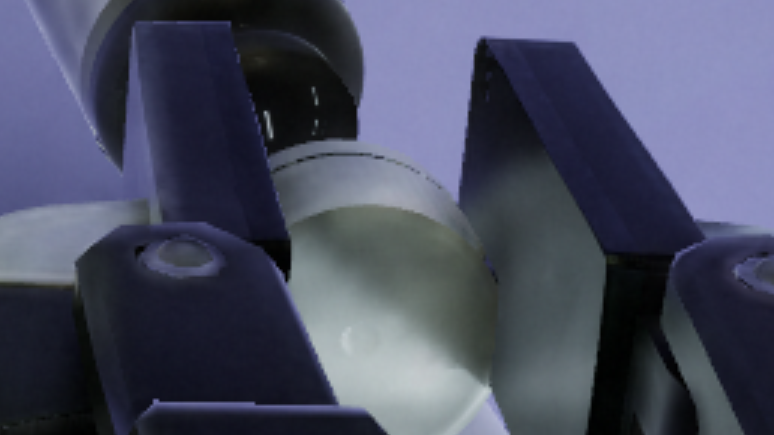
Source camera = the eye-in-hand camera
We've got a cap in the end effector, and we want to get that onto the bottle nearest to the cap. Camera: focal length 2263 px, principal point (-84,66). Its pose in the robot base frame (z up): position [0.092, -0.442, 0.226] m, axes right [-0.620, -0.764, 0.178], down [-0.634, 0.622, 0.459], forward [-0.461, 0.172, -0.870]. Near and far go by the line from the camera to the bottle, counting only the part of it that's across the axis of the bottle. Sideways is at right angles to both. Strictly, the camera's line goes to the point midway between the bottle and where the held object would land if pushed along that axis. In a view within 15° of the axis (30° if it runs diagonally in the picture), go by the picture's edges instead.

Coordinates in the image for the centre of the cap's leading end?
(331,271)
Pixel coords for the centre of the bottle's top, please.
(265,143)
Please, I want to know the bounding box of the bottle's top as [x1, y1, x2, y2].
[169, 56, 359, 227]
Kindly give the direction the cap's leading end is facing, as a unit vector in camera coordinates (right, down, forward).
[0.01, -0.29, 0.96]
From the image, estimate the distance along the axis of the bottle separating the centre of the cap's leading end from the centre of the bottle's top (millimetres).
14.7
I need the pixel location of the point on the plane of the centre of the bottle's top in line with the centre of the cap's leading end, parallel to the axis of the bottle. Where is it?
(271,175)
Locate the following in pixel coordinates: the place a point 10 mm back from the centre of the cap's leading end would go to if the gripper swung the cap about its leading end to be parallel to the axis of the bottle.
(377,344)
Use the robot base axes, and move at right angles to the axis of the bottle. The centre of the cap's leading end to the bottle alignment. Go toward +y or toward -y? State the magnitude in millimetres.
1.4 mm -y
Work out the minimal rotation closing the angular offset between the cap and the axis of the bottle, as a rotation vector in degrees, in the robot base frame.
[2, -16, 0]
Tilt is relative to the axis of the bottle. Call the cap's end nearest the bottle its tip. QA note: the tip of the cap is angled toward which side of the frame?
Right
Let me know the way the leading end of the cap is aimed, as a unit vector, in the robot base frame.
[-0.27, -0.03, -0.96]
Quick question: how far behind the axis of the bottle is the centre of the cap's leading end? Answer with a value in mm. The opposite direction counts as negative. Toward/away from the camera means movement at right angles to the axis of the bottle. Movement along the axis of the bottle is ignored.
3.0
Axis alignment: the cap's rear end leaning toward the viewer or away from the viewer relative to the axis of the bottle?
Toward
